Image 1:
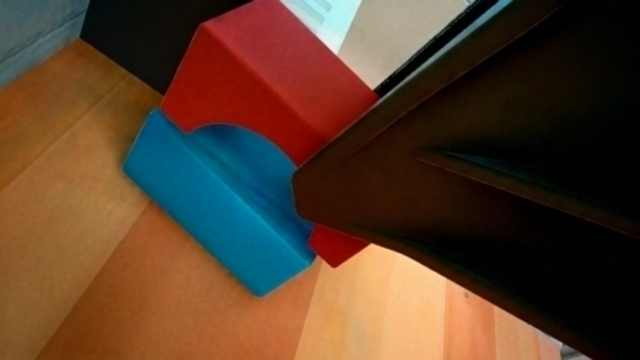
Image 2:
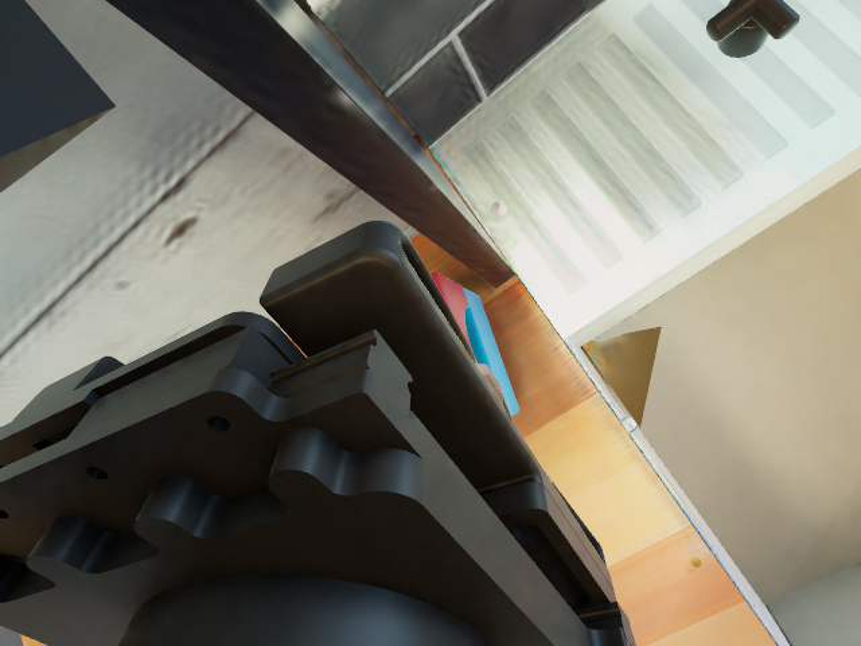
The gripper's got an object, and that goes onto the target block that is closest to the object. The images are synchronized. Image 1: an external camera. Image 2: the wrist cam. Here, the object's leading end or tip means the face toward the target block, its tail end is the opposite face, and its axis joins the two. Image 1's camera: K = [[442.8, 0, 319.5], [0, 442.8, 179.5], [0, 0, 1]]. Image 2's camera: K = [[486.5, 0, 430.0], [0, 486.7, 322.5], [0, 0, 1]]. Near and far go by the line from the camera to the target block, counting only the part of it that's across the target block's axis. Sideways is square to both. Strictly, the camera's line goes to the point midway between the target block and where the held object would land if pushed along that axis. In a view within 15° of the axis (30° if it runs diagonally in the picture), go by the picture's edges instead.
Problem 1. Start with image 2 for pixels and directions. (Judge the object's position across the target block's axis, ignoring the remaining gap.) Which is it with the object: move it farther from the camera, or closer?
Move it farther from the camera, 2.2 mm.
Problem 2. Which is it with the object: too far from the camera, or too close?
Too close to the camera, 2.2 mm.
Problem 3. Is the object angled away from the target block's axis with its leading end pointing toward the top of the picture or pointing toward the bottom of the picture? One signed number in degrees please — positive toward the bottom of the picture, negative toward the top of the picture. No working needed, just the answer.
1
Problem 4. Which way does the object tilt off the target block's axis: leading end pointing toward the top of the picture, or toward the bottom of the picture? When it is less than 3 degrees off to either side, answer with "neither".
neither
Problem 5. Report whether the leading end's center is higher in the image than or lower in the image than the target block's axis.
lower
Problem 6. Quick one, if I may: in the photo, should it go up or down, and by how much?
Up, 2.2 mm
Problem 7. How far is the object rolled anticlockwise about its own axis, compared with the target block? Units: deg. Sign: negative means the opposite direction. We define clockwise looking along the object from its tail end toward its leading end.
1
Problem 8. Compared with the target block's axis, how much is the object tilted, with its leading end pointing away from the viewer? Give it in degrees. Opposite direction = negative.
-1
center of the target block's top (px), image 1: [262, 161]
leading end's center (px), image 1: [276, 162]
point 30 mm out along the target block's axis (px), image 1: [324, 93]
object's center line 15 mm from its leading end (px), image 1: [304, 131]
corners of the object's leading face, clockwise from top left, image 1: [157, 109], [226, 68], [371, 204], [333, 271]
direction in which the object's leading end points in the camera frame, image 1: [-0.55, 0.51, 0.67]
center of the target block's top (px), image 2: [450, 361]
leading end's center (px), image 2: [453, 367]
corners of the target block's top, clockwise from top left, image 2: [398, 310], [460, 284], [507, 418], [439, 440]
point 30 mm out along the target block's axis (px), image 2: [422, 360]
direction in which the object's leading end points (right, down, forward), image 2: [0.38, 0.10, 0.92]
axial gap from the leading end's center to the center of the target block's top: 0.0022 m
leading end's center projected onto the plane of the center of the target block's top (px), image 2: [455, 367]
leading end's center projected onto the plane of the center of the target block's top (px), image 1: [272, 166]
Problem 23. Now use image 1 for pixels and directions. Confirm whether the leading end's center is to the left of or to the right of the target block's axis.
right
